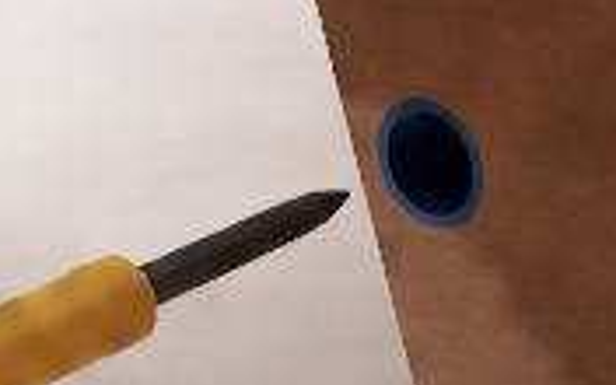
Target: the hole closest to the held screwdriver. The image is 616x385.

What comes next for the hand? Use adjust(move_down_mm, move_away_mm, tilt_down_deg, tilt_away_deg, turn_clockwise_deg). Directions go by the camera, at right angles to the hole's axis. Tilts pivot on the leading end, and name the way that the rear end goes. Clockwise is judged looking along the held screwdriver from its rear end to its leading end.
adjust(0.6, 0.3, 0, 0, 0)
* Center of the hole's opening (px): [428, 163]
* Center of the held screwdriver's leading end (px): [346, 193]
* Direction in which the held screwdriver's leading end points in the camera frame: [0.64, -0.30, 0.71]
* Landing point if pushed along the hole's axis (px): [428, 156]
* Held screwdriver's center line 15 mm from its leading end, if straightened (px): [196, 264]
